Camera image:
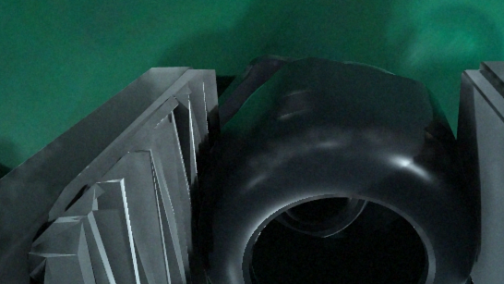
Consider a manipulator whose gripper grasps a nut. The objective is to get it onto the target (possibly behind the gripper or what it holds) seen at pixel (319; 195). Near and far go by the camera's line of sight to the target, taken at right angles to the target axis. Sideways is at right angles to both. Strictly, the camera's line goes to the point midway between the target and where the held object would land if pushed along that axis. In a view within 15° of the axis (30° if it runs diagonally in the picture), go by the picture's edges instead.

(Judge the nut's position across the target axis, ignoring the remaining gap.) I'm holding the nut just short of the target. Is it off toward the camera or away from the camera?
It's off toward the camera.
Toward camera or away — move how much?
10 mm away from the camera.
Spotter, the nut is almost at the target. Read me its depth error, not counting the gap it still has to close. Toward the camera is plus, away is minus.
+10 mm
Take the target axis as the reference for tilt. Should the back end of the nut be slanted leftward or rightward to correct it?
It should be slanted rightward.
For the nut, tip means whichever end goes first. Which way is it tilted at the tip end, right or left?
right
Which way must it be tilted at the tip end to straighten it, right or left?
left
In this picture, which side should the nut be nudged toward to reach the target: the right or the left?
It should be nudged toward the left.
